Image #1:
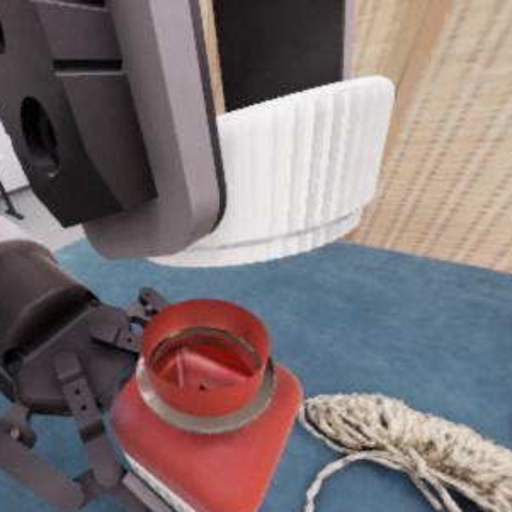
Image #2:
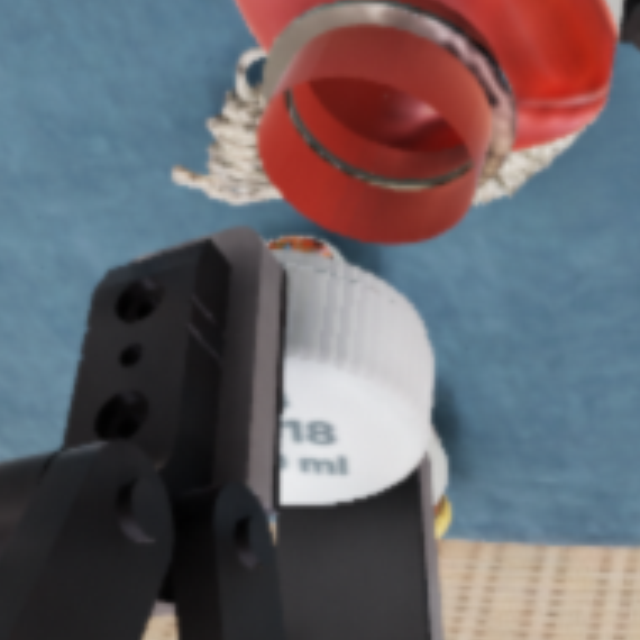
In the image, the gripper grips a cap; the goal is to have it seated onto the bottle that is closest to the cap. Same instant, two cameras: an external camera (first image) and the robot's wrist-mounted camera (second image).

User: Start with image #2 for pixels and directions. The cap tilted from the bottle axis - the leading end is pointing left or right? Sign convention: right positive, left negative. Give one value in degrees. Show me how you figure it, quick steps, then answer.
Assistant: Leading end at (288, 335)
10 mm back along its center line: (279, 394)
If it were straight, that would be at (265, 391)
The difference has a component of 14.4 px right
At about 7.45 px/mm, that's 14.4 / 7.45 = 1.9 mm
Its back end leans asin(1.9 / 10) = 11° that way, so its leading end points left
=> -11
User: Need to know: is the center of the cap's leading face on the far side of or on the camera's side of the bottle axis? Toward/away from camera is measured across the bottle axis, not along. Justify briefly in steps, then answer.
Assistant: Image #2: leading end at (288, 335), bottle at (385, 112)
Image #1: leading end at (234, 230), bottle at (201, 365)
Let g be the gap along the axis, d the offset away from image #2's camera, and s the offset to the right in image #2
s ≈ -0.8 mm
In image #2 it looks 34.5 mm out along the axis: 0.69 g + 0.73 d = 34.5
In image #1 it looks 7.0 mm across the axis (right is positive): 0.97 d - 0.26 s = 7.0
Solving: g = 42.6 mm, d = 7.0 mm
=> far side
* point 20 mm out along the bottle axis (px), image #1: (200, 318)
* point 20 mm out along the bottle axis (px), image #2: (351, 197)
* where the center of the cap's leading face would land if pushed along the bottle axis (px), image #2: (369, 138)
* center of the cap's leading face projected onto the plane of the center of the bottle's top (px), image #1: (224, 362)
